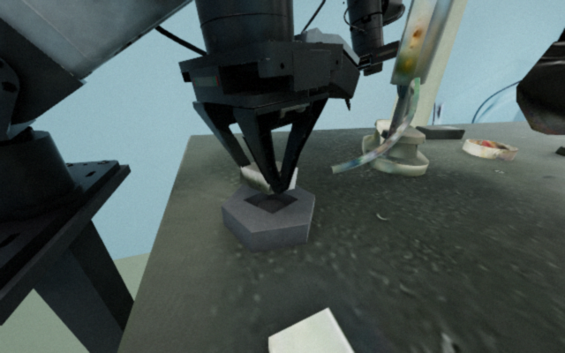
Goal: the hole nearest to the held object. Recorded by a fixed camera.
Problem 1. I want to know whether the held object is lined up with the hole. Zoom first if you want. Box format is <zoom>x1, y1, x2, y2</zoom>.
<zoom>220, 140, 350, 270</zoom>
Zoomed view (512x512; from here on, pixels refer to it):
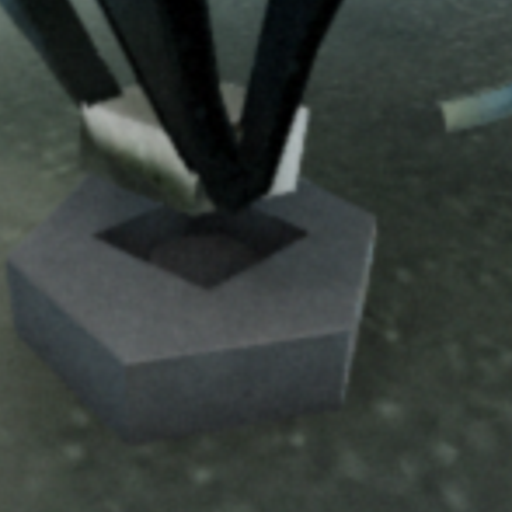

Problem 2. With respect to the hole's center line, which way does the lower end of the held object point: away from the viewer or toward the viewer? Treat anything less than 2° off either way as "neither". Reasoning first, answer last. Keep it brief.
If it were straight, the held object would be seen about 61° from end-on
It's seen about 69° from end-on
Its top leans 69 - 61 = 8° away from the viewer, so its lower end points toward the viewer
Final answer: Toward

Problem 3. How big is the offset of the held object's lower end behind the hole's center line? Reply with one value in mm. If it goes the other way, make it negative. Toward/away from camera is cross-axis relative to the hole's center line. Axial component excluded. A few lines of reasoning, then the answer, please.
Lower end at (188, 179), hole at (202, 234)
Gap along the axis ≈ 19.5 mm
Pushed straight in, it lands at (188, 248)
Its miss has a component of 13.8 px toward the viewer
Scale that way ≈ 2.25 px/mm
Offset = 13.8 / 2.25 = 6.1 mm
Final answer: -6.1

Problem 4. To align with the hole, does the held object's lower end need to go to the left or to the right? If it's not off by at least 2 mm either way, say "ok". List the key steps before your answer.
Lower end at (188, 179), hole at (202, 234)
Gap along the axis ≈ 19.5 mm
Pushed straight in, it lands at (188, 248)
Its miss has a component of 13.9 px to the left
Scale that way ≈ 3.99 px/mm
Offset = 13.9 / 3.99 = 3.5 mm
Final answer: Right

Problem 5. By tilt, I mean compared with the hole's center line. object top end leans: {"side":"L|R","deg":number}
{"side":"R","deg":6}

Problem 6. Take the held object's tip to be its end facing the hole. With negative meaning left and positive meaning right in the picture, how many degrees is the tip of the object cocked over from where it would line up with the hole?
-6°

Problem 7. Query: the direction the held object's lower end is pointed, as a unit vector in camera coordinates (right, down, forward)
[-0.14, 0.94, 0.30]

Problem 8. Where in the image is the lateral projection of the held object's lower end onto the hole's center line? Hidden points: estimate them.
(203, 167)

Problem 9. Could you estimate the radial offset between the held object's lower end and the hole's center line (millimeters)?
7.0
